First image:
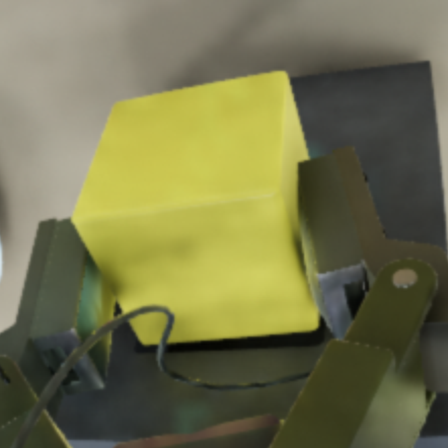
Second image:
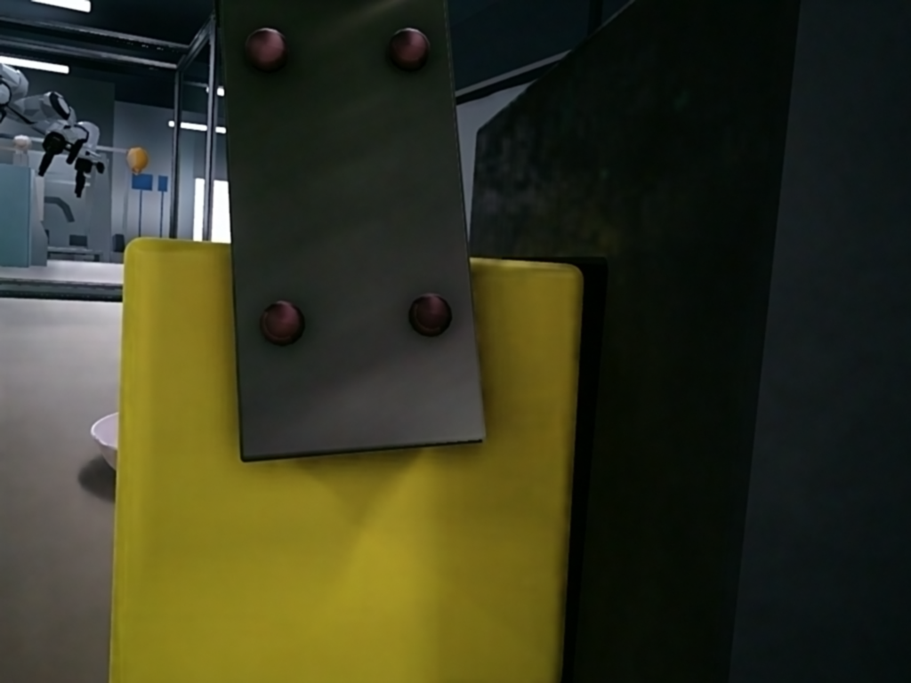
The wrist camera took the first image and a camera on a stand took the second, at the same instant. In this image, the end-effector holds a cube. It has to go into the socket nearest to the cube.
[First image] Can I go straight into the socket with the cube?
Not yet. Turn the cube 3° clockwise, as seen from its rear end. Then push it straight in.
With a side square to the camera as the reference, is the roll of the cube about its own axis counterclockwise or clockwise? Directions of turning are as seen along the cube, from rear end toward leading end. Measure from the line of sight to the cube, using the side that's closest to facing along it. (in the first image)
Clockwise
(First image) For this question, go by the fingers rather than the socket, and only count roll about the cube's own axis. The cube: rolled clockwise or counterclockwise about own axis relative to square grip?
Clockwise
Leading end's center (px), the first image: (236, 273)
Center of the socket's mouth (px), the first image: (238, 275)
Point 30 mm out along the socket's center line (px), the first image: (207, 198)
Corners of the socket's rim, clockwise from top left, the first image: (170, 220), (335, 203), (323, 345), (132, 354)
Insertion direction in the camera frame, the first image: [0.27, 0.66, 0.70]
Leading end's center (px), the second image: (524, 444)
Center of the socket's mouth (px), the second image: (527, 442)
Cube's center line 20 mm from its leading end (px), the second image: (384, 440)
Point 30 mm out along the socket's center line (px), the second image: (314, 435)
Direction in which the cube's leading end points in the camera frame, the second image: [0.99, 0.05, 0.16]
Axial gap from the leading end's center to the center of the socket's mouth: 0.5 mm
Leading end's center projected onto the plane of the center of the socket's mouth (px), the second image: (528, 444)
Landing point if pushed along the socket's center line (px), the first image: (236, 275)
